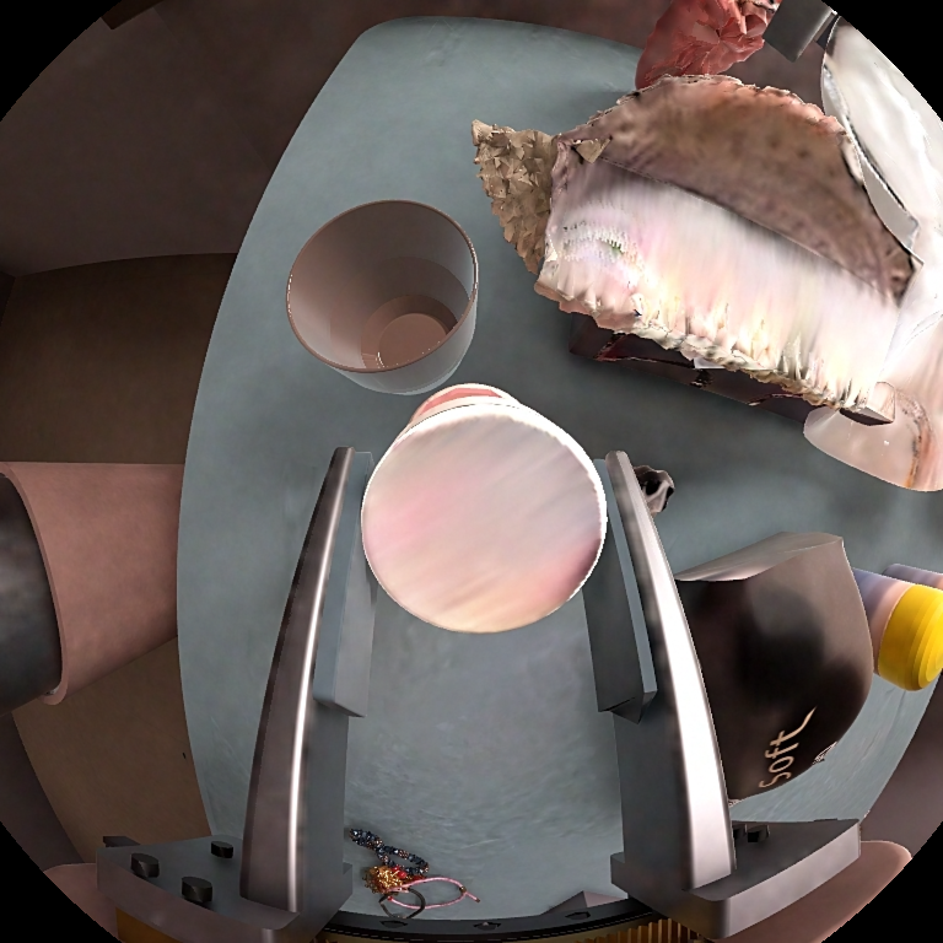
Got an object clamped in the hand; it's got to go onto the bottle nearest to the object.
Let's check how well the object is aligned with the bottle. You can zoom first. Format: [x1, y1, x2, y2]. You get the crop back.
[350, 310, 670, 630]
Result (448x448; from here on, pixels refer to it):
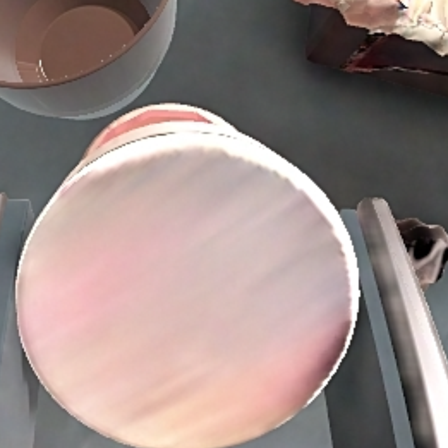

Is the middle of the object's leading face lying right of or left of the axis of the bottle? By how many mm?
right, 2.2 mm

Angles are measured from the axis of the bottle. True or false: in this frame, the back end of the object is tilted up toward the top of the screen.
False

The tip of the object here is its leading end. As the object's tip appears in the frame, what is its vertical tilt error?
Tip tilted up

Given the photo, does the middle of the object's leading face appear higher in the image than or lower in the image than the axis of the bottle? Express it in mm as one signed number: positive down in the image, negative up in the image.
11.2

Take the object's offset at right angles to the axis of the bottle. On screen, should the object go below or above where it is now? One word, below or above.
above

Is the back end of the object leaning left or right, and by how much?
Right, 3°
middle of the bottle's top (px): (168, 195)
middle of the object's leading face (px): (181, 262)
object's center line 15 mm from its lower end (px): (188, 303)
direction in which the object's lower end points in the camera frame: [-0.04, -0.27, 0.96]

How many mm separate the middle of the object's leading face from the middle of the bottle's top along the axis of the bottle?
Unclear when looking along the axis: about 28 to 40 mm. A look from the side would help.
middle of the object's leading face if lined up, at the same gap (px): (166, 185)
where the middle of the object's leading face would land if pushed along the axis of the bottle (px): (180, 251)
